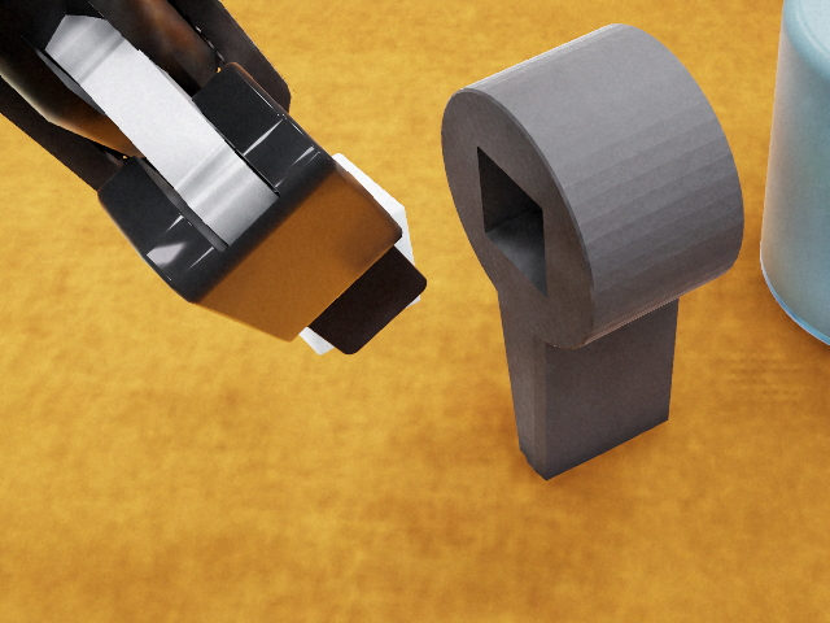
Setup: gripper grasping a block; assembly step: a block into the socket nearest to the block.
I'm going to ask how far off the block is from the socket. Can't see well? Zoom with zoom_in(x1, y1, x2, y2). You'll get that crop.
zoom_in(280, 0, 650, 370)
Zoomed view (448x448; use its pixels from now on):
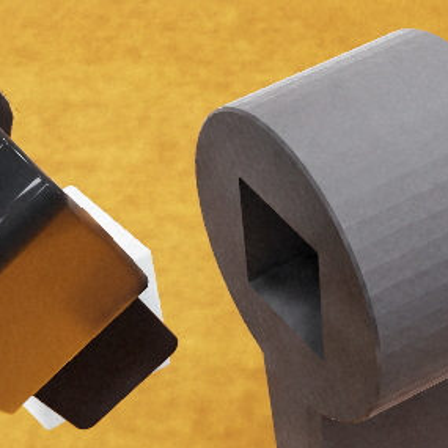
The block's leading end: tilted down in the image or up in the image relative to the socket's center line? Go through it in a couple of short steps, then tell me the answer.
Leading end at [121, 273]
10 mm back along its center line: [71, 300]
If it were straight, that would be at [68, 297]
The difference has a component of 3.3 px down in the image
At about 6.1 px/mm, that's 3.3 / 6.1 = 0.5 mm
Its rear end leans asin(0.5 / 10) = 3° that way, so its leading end points up in the image
So: Up
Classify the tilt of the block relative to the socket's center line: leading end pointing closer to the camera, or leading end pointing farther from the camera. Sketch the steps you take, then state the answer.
If it were straight, the block would be seen about 73° from end-on
It's seen about 70° from end-on
Its rear end leans 73 - 70 = 3° closer to the camera, so its leading end points farther from the camera
So: Farther
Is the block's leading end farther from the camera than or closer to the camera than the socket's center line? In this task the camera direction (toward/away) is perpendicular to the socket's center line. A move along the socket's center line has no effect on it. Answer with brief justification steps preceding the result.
Leading end at [121, 273], socket at [281, 269]
Gap along the axis ≈ 27.0 mm
Pushed straight in, it lands at [260, 210]
Its miss has a component of 4.8 px closer to the camera
Scale that way ≈ 2.17 px/mm
Offset = 4.8 / 2.17 = 2.2 mm
So: Closer
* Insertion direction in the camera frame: [0.86, -0.41, 0.29]
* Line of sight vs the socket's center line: 68 deg
